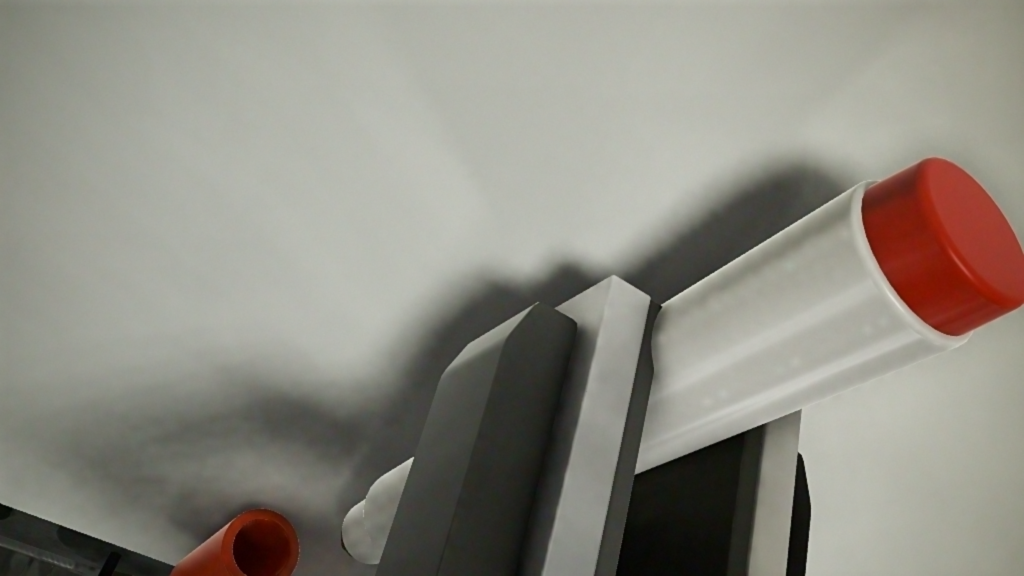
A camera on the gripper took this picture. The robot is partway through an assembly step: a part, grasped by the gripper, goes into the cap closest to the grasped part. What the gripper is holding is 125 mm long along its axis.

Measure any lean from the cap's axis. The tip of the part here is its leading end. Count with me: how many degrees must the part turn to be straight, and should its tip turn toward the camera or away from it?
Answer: 7 degrees, toward the camera.
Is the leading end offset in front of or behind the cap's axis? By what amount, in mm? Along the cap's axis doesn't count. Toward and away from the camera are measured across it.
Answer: 5 mm behind
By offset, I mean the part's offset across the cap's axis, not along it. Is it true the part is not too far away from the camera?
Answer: No
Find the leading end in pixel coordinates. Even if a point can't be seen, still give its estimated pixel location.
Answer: (344, 545)
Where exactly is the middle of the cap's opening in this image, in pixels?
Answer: (262, 548)
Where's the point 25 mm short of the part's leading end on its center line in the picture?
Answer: (401, 517)
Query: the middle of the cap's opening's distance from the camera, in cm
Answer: 17.6 cm
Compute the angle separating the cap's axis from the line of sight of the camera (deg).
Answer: 26
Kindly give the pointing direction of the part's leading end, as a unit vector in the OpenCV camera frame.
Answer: [-0.54, 0.43, 0.73]
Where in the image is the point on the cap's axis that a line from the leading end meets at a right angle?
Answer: (306, 523)
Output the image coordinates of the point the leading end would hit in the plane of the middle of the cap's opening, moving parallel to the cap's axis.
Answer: (298, 568)
